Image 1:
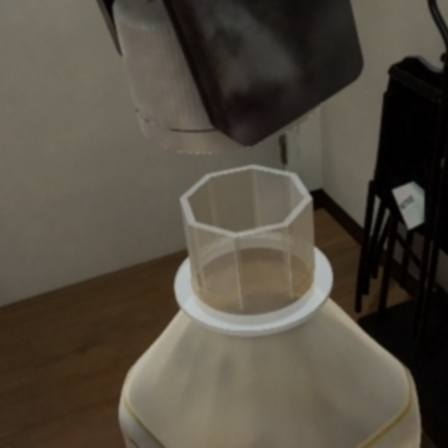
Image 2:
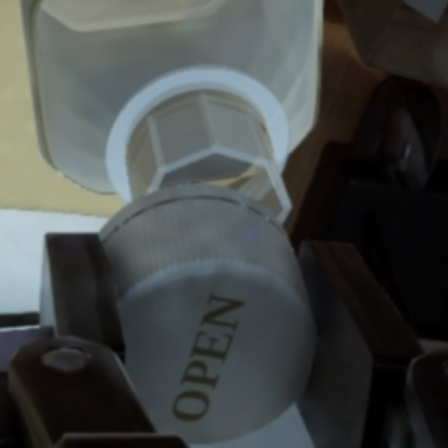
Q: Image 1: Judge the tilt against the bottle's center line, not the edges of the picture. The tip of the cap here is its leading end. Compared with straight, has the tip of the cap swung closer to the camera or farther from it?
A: farther
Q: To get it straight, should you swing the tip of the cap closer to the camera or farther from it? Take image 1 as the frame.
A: closer
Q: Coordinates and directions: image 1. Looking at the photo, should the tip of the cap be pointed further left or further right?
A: It should be pointed further left.
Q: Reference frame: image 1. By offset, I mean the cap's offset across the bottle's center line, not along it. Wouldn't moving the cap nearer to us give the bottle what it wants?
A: No
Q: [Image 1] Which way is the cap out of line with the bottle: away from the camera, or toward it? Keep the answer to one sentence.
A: It is out of line toward the camera.
